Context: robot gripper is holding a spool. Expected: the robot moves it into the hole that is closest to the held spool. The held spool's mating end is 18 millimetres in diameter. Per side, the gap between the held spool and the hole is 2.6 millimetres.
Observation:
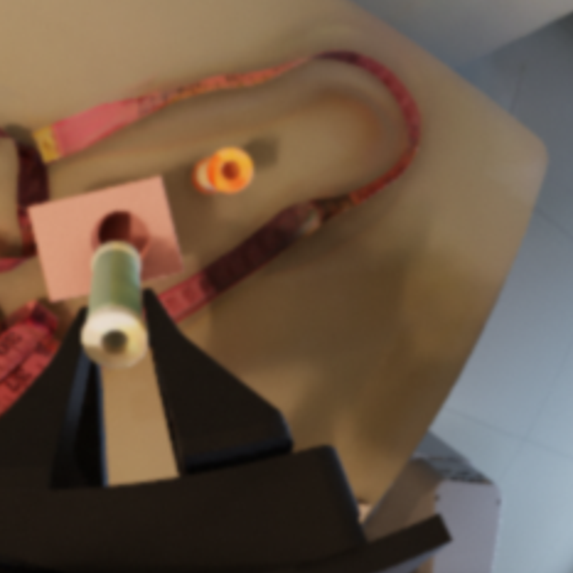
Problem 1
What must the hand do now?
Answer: Tilt the spool's tail end 2° left and 15° up in the image, pivoting on its leading end. Shift the spool 7 mm up in the image. Then guide it straight in.
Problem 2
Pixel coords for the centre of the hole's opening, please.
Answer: [120, 240]
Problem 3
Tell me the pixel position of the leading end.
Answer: [116, 262]
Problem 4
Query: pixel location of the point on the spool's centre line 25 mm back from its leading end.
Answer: [115, 291]
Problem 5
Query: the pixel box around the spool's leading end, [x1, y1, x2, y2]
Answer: [92, 239, 140, 284]
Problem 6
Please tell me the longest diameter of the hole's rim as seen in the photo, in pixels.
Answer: 59
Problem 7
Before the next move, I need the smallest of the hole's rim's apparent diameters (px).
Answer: 58
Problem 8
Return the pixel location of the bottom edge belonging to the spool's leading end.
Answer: [116, 284]
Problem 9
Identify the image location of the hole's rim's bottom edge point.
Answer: [120, 269]
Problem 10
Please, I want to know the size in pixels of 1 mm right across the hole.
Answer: 2.5
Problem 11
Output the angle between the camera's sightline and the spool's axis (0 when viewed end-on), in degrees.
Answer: 22
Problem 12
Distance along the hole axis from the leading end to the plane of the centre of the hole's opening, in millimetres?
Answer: Unclear when looking along the axis: probably 3 to 24 mm. A side view would settle it.
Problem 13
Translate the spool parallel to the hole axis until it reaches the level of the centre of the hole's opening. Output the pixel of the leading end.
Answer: [118, 258]
